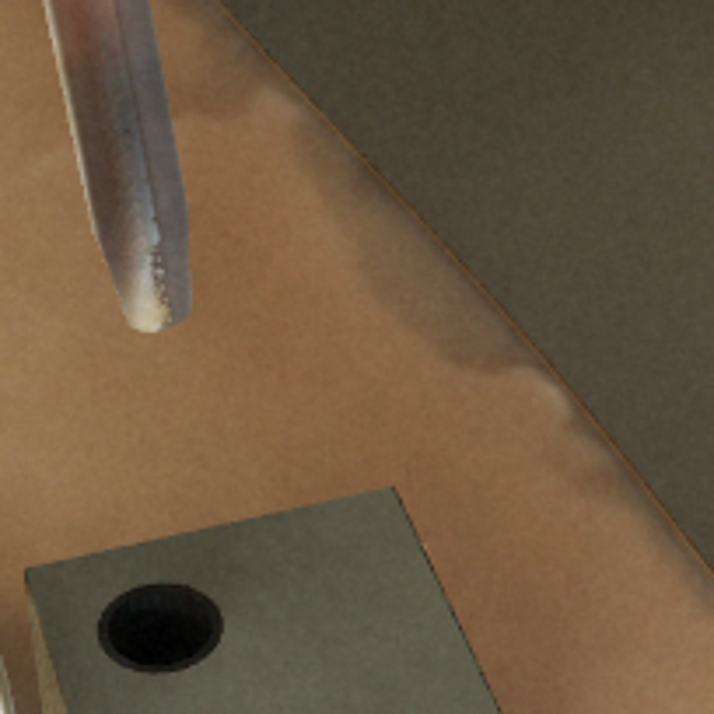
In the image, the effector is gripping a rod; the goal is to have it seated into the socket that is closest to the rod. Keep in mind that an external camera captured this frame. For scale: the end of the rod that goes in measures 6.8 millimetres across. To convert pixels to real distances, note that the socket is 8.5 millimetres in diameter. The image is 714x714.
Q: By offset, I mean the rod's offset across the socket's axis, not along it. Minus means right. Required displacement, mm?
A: 1.9 mm

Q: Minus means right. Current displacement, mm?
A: -1.9 mm

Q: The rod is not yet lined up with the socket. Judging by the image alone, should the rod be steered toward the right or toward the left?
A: Toward the left

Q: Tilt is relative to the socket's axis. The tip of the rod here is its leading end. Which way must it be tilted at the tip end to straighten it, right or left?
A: left

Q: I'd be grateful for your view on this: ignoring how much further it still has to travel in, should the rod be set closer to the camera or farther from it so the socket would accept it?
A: closer

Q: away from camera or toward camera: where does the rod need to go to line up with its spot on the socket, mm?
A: toward camera, 0.9 mm

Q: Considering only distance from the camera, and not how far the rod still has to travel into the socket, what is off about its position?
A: It is too far from the camera

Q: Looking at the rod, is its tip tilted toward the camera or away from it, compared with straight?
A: toward

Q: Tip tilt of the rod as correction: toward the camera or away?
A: As correction, the tip should be tilted 7° away from the camera.

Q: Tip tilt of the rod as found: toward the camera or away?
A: As found, the tip is tilted 7° toward the camera.
